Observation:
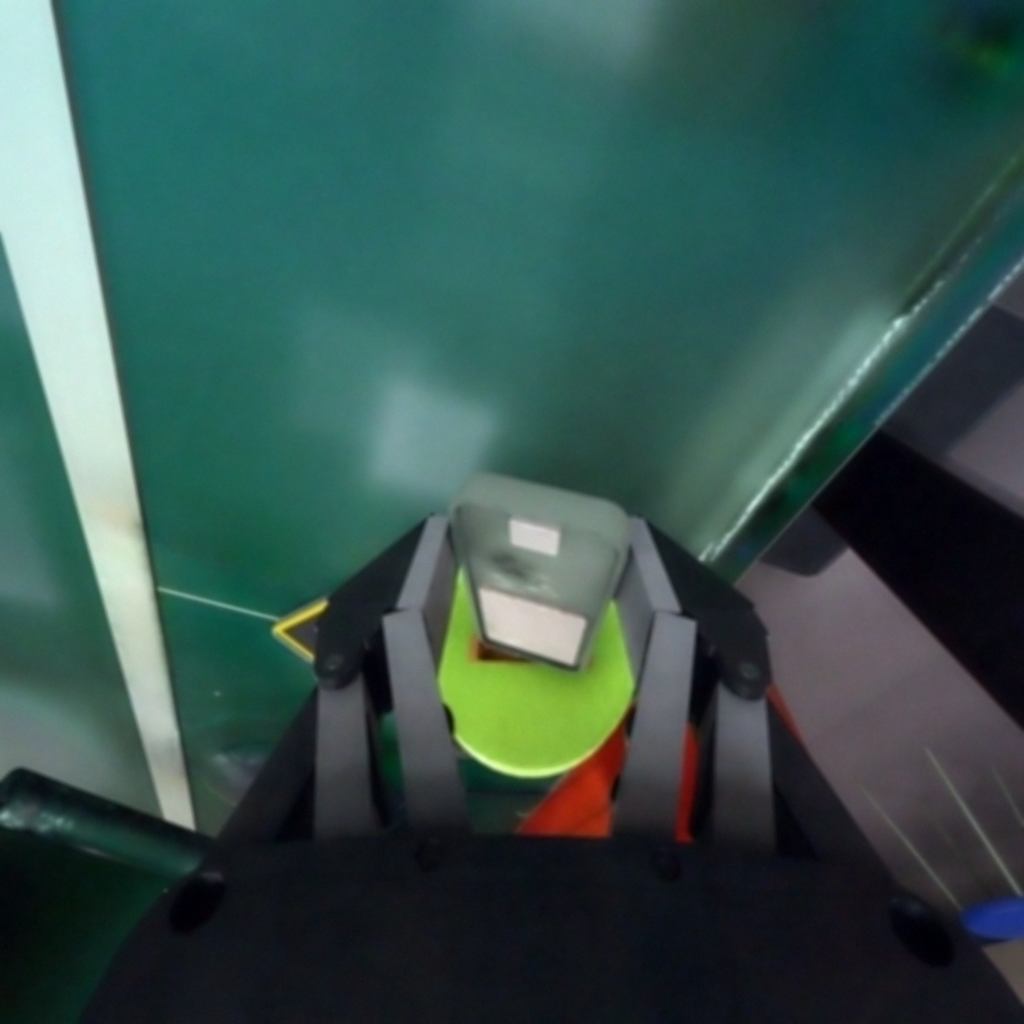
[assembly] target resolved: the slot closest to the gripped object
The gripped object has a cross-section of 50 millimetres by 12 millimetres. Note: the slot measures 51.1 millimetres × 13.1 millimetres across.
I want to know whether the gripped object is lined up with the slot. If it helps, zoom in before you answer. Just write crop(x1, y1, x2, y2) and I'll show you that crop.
crop(380, 480, 640, 740)
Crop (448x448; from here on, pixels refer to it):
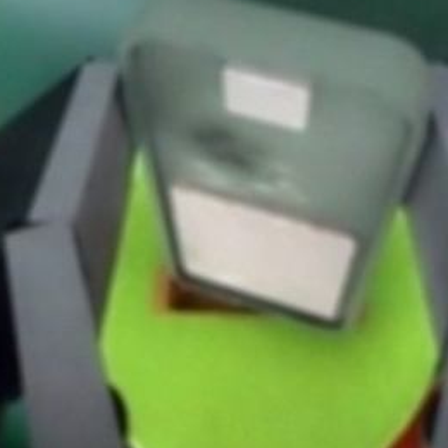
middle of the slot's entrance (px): (259, 290)
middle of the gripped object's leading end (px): (263, 290)
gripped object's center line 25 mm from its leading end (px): (264, 256)
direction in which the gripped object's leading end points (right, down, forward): [0.02, 0.60, 0.80]
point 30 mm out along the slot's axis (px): (260, 249)
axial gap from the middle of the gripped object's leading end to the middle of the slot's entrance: 4.6 mm
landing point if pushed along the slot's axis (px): (262, 296)
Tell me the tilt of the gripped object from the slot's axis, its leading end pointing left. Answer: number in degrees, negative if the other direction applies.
0
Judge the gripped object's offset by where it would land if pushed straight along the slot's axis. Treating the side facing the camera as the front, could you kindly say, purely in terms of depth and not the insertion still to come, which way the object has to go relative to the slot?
Toward the back
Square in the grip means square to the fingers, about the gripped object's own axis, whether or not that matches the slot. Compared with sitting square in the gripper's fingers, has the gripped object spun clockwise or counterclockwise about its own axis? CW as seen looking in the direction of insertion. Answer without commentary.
clockwise
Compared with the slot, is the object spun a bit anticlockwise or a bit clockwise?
clockwise
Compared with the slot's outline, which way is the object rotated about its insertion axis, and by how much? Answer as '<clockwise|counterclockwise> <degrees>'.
clockwise 16
